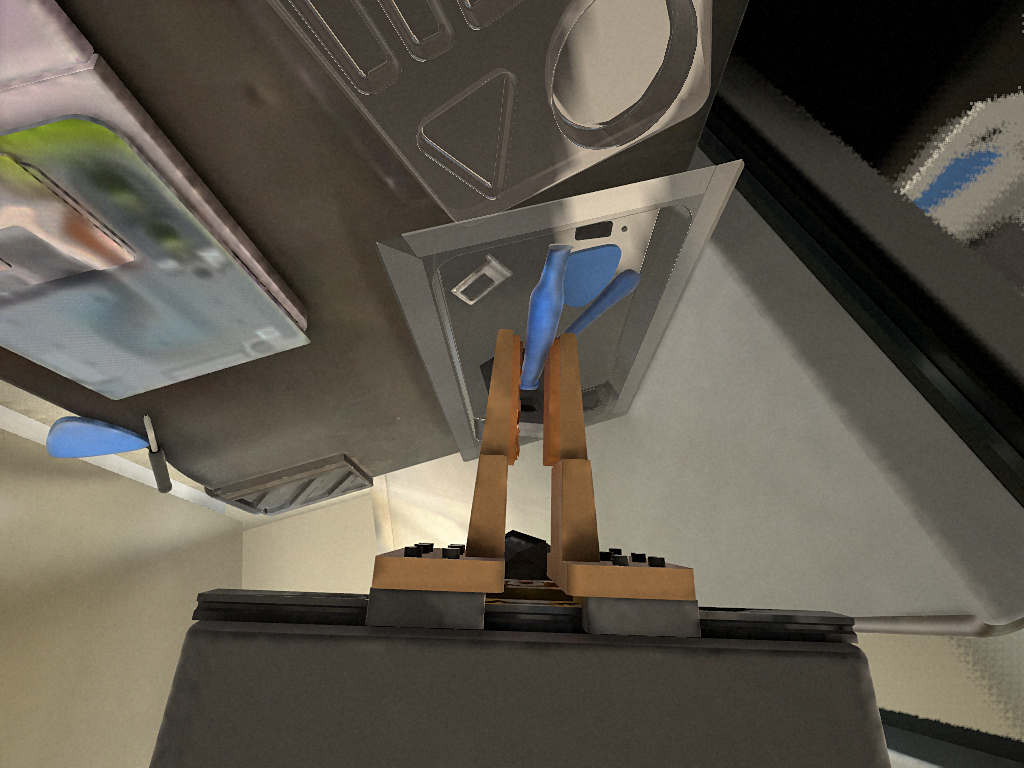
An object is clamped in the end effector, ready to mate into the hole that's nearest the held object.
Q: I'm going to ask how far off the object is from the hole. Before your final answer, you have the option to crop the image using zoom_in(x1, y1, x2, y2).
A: zoom_in(500, 340, 600, 440)
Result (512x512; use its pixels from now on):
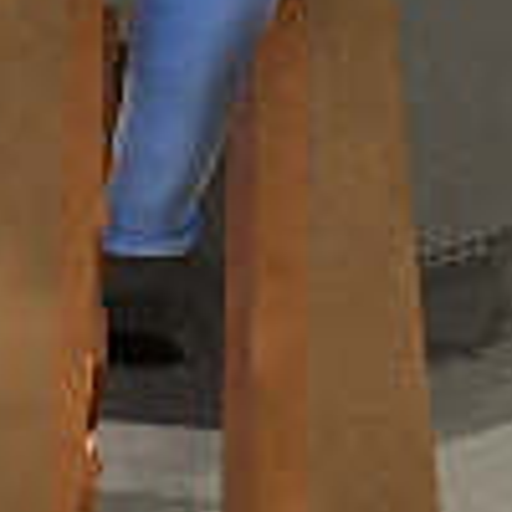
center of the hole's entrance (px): (134, 330)
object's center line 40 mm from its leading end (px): (182, 33)
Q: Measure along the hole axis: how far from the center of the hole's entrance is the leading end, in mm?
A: Unclear when looking along the axis: roughly 0 to 11 mm. A side view would help.
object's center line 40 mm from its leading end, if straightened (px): (169, 45)
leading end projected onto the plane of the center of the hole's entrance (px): (127, 269)
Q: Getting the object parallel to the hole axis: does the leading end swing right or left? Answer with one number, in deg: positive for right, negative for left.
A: 1
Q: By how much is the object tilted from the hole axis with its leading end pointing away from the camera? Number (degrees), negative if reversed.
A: -1
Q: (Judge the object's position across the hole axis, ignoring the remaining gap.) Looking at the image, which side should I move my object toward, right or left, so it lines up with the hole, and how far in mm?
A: Right, 1.4 mm
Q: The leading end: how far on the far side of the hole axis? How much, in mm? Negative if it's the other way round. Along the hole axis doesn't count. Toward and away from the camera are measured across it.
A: 4.6
